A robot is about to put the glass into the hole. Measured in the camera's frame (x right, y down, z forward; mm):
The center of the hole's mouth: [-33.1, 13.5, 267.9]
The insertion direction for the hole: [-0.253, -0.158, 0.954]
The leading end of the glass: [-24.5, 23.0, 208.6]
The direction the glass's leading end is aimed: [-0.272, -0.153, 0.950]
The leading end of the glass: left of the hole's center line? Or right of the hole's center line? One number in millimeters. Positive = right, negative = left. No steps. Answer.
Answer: -7

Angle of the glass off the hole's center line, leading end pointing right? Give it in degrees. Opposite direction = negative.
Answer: -1

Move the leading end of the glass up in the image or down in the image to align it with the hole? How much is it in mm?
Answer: 0 mm
